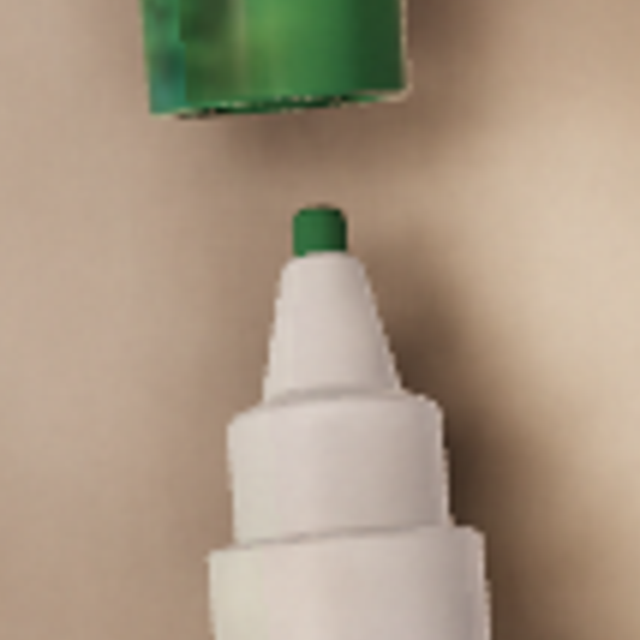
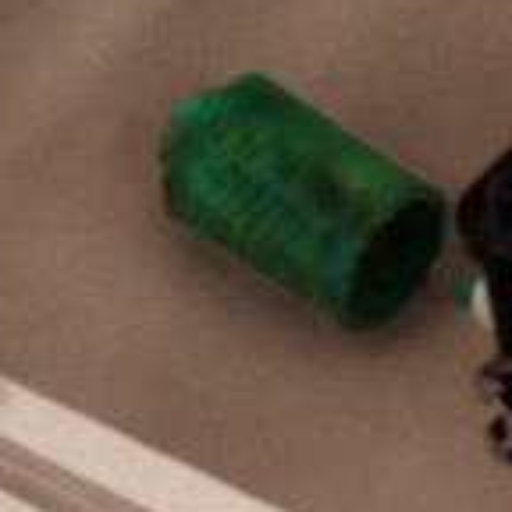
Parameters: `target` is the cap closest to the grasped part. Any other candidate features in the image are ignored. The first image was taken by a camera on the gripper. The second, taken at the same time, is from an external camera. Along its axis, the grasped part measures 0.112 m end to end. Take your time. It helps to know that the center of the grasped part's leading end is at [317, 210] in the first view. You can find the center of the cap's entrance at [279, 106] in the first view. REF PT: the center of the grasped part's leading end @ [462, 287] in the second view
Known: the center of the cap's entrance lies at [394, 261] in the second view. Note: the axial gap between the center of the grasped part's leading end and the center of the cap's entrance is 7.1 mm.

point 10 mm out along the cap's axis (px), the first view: [292, 257]
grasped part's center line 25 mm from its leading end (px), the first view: [348, 591]
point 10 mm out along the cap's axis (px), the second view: [471, 311]
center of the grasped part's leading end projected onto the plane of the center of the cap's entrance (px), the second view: [407, 252]
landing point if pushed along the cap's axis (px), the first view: [309, 104]

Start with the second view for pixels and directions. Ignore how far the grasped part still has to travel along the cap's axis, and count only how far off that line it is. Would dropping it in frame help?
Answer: Yes

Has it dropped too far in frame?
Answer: No

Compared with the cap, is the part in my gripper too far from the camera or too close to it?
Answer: It's too far from the camera.

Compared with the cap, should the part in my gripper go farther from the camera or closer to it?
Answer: It should go closer to the camera.

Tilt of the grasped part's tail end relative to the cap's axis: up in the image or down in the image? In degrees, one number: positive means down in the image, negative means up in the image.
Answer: -11

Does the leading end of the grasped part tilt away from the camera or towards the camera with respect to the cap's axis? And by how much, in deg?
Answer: away, 16°
